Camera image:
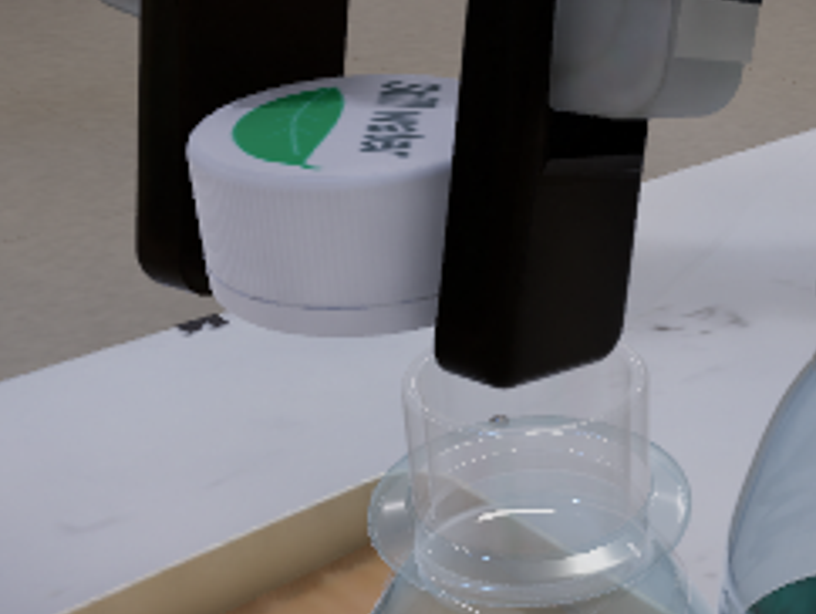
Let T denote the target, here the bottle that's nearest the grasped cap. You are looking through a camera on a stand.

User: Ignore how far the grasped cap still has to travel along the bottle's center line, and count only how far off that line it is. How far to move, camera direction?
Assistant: 8.0 mm toward the camera.

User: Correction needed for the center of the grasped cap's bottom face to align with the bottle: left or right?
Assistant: right

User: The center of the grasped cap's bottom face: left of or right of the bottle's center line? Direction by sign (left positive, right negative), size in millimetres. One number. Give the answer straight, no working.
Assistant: 13.8

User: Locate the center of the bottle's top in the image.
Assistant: x=526, y=373

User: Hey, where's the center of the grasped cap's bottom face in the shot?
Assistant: x=381, y=263

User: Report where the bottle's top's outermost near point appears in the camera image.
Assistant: x=537, y=435

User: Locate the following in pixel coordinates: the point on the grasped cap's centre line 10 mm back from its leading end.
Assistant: x=366, y=172

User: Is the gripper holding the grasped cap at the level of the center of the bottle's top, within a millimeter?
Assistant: no

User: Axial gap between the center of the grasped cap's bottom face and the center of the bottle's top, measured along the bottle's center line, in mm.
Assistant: 9.6 mm

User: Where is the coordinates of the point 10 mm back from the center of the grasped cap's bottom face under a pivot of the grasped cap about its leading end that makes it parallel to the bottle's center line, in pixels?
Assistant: x=371, y=171

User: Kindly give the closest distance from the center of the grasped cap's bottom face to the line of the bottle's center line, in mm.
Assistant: 15.9
